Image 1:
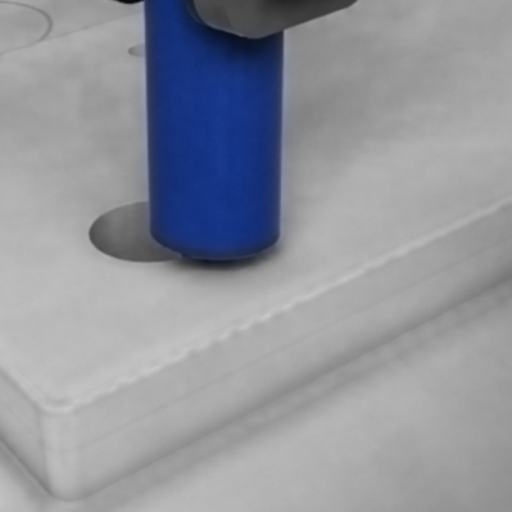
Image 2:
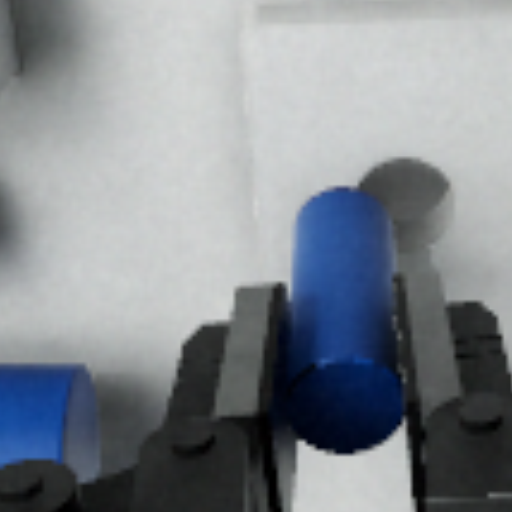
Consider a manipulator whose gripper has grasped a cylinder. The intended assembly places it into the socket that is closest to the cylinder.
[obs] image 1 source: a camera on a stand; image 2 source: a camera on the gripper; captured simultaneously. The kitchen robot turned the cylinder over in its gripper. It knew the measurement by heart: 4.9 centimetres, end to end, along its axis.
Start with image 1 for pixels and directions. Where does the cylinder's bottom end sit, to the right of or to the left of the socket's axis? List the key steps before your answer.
Leading end at [214, 232], socket at [151, 228]
Gap along the axis ≈ 2.9 mm
Pushed straight in, it lands at [215, 251]
Its miss has a component of 61.5 px to the right
Scale that way ≈ 7.72 px/mm
Offset = 61.5 / 7.72 = 8.0 mm
=> Right
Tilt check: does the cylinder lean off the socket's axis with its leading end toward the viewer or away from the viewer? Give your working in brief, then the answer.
If it were straight, the cylinder would be seen about 61° from end-on
It's seen about 64° from end-on
Its tail end leans 64 - 61 = 3° away from the viewer, so its leading end points toward the viewer
=> Toward
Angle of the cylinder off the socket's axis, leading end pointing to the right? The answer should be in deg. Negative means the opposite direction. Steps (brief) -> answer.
Leading end at [214, 232]
20 mm back along its center line: [213, 82]
If it were straight, that would be at [204, 86]
The difference has a component of 9.2 px to the right
At about 8.44 px/mm, that's 9.2 / 8.44 = 1.1 mm
Its tail end leans asin(1.1 / 20) = 3° that way, so its leading end points to the left
=> -3
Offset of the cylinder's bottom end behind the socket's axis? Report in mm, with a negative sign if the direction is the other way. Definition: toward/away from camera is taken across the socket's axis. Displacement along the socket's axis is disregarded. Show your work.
Image 1: leading end at [214, 232], socket at [151, 228]
Image 2: leading end at [343, 229], socket at [404, 206]
Let g be the gap along the axis, d the offset away from image 1's camera, and s the offset to the right in image 1
s ≈ 8.0 mm
In image 1 it looks -0.9 mm out along the axis: 0.87 g + 0.49 d - 0.02 s = -0.9
In image 2 it looks -10.2 mm across the axis (right is positive): 0.79 d - 0.61 s = -10.2
Solving: g = 2.9 mm, d = -6.7 mm
=> -6.7
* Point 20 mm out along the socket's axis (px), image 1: [140, 91]
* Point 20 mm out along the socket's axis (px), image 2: [408, 259]
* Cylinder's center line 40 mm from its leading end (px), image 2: [345, 370]
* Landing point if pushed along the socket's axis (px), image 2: [343, 222]
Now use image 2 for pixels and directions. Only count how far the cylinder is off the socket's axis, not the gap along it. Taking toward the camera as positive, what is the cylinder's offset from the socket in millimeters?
-2.7 mm
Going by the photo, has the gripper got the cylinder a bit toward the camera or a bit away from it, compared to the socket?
A bit away from the camera, 2.7 mm.
